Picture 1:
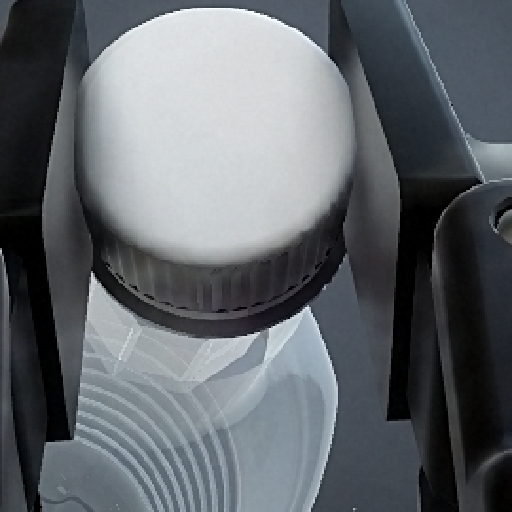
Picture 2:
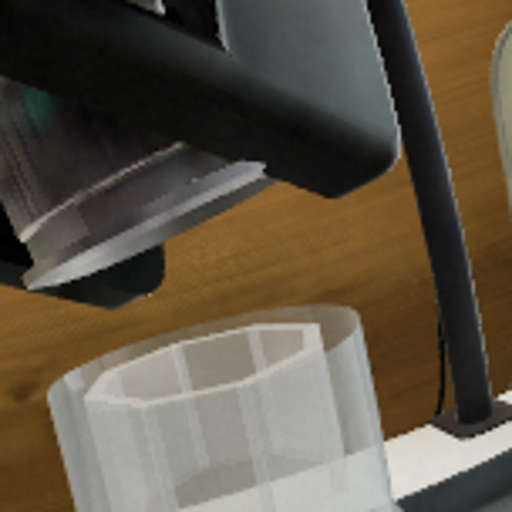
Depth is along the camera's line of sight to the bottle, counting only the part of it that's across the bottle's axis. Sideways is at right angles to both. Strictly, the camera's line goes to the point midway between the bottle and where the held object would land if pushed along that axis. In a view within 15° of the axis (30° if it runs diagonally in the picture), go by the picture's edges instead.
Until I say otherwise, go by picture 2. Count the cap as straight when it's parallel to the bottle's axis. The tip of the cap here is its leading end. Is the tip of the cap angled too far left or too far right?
Too far right
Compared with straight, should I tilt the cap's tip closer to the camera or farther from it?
Farther from the camera.
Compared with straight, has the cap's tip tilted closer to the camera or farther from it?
Closer to the camera.
